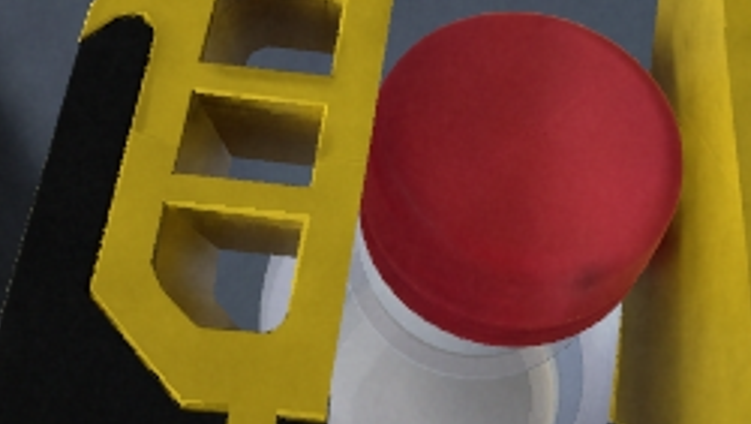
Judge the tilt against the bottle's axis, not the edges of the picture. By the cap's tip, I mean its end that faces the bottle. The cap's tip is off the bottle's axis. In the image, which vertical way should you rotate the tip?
Up
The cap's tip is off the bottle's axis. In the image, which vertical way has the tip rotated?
Down
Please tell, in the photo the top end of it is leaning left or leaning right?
right
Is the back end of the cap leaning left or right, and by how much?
Right, 4.8°
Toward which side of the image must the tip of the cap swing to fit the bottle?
Right
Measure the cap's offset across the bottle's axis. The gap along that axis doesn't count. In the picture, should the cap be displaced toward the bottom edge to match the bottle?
No
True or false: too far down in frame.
True
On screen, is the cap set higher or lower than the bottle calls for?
lower
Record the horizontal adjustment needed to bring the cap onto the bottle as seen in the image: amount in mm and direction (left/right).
2 mm left
